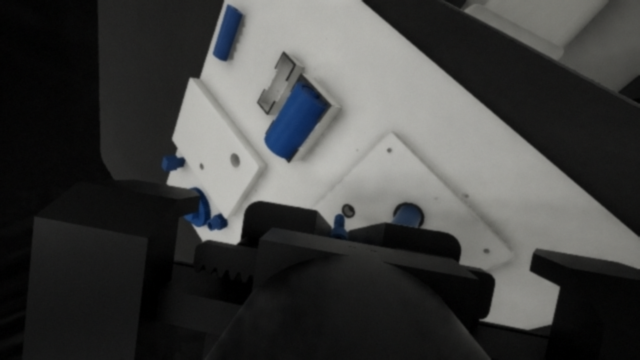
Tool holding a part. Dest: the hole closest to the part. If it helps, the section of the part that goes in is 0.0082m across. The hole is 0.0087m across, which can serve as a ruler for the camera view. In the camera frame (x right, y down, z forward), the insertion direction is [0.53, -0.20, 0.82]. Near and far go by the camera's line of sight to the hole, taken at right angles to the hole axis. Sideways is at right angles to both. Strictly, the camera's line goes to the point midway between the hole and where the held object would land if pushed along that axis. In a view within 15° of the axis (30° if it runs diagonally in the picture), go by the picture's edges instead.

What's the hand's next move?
Tilt the part's tail end 24° up in the image and 12° away from the camera, pivoting on its leading end. Shift the part 0.5 mm away from the camera. Then slide it straight in.
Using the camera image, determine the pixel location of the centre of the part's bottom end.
(339, 218)
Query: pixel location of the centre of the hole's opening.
(348, 211)
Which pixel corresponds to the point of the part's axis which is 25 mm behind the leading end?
(338, 237)
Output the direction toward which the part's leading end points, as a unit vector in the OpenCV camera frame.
[0.12, -0.38, 0.92]
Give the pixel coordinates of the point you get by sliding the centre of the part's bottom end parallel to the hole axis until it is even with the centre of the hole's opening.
(348, 211)
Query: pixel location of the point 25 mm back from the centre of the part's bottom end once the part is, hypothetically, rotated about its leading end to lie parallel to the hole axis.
(323, 230)
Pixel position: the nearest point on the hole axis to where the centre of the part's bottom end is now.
(338, 218)
